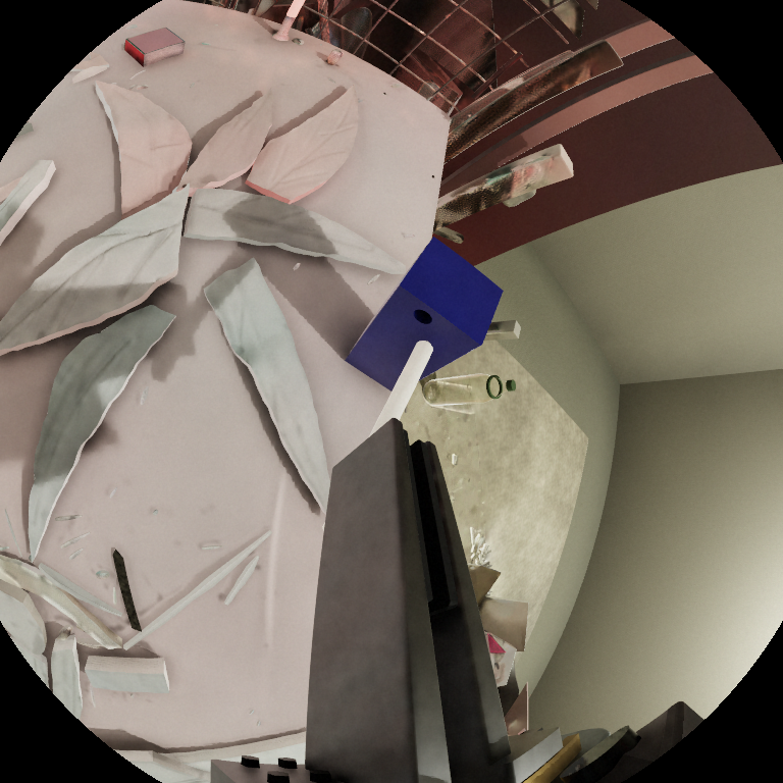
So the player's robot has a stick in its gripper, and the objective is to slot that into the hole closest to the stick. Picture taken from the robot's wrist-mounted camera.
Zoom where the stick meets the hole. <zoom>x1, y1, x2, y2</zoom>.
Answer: <zoom>360, 290, 490, 420</zoom>
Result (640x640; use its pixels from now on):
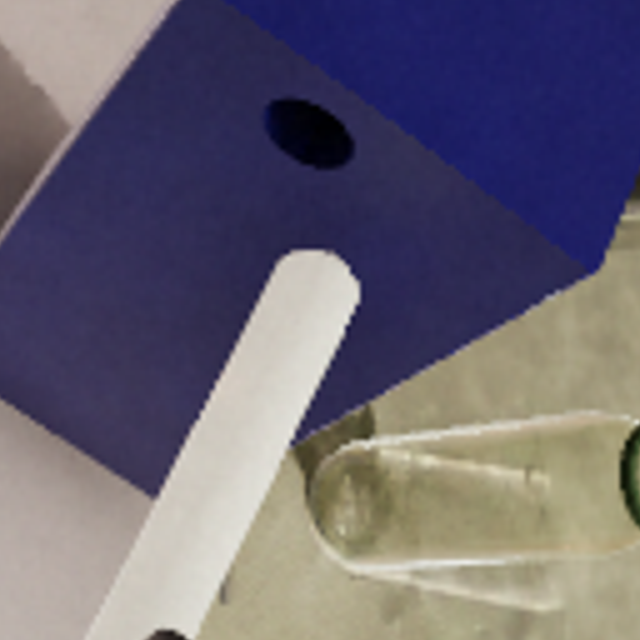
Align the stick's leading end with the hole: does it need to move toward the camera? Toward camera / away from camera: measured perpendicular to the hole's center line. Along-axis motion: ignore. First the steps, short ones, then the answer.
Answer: Leading end at (326, 265), hole at (308, 134)
Gap along the axis ≈ 4.3 mm
Pushed straight in, it lands at (347, 226)
Its miss has a component of 61.6 px away from the camera
Scale that way ≈ 7.19 px/mm
Offset = 61.6 / 7.19 = 8.6 mm
Answer: yes
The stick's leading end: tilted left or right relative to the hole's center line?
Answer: left
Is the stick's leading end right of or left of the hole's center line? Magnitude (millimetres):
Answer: right, 6.3 mm
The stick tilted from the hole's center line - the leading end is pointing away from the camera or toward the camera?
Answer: toward
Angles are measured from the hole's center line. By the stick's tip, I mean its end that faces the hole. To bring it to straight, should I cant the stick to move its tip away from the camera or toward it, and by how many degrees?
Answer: Tip away from the camera, 3°
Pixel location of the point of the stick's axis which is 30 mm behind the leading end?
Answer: (166, 587)
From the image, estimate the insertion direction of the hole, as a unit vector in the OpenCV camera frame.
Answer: [0.45, -0.81, 0.37]
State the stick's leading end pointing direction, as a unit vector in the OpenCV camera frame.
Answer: [0.43, -0.84, 0.32]
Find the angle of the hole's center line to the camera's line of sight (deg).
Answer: 54 degrees
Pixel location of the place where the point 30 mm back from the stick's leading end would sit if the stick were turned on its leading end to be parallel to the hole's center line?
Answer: (159, 576)
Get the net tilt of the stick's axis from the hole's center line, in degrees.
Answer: 3 degrees
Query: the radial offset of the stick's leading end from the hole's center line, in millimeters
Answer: 10.6 mm
